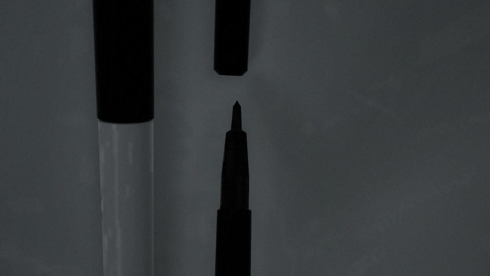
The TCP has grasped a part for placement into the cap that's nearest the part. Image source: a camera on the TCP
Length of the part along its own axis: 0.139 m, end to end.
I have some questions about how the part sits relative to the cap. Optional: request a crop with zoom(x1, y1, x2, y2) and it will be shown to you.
zoom(180, 0, 360, 180)
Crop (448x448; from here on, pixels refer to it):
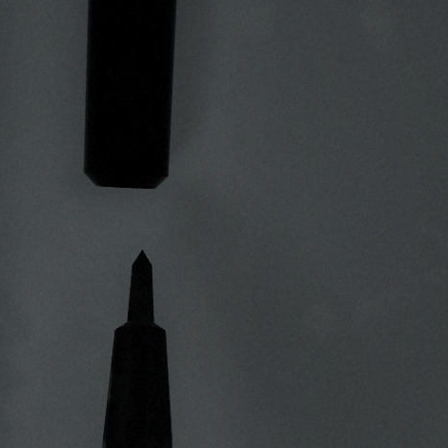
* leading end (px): x=142, y=249
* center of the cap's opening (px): x=125, y=187
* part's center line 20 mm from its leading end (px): x=138, y=416
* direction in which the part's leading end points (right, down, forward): [0.02, -0.98, 0.21]
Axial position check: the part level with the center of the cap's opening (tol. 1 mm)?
no
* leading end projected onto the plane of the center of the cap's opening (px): x=145, y=188
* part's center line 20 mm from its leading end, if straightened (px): x=135, y=410
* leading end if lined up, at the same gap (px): x=123, y=247
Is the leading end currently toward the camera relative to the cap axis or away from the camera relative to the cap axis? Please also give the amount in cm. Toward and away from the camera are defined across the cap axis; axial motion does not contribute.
Hard to tell from this view: probably between 0.60 cm toward and 1.70 cm away. I'd look again from closer, or from another side.
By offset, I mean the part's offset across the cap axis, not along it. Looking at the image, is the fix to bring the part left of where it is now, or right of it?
The fix is to bring it left.
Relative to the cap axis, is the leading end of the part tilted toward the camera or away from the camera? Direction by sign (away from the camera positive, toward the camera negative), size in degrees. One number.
23.8
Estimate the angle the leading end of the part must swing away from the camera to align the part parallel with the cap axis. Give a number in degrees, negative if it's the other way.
-23.8
